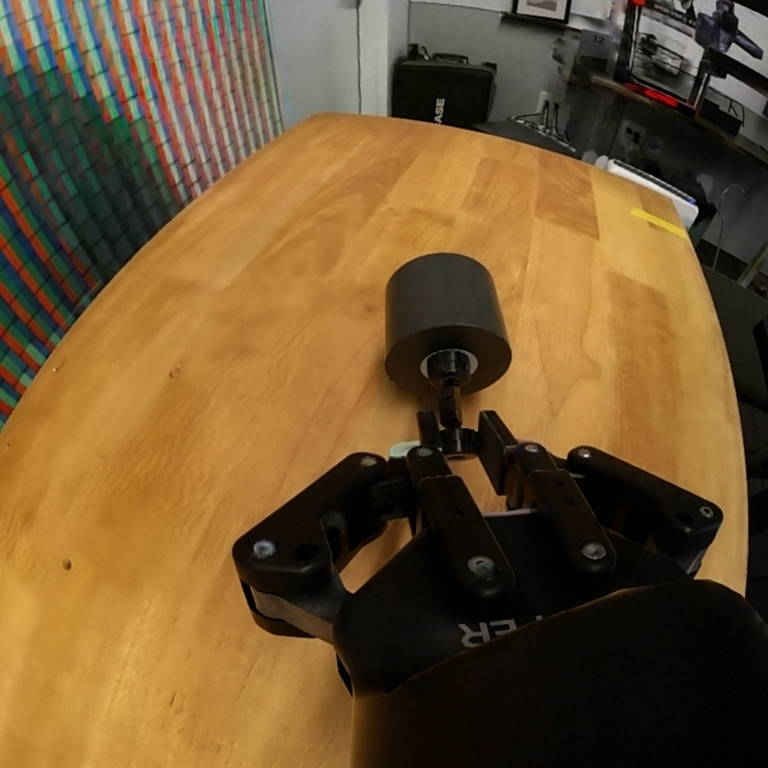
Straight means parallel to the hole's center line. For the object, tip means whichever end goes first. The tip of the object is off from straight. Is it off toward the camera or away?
toward

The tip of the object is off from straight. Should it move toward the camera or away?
away

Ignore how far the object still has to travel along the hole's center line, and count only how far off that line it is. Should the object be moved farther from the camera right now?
Yes

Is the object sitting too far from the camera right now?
No
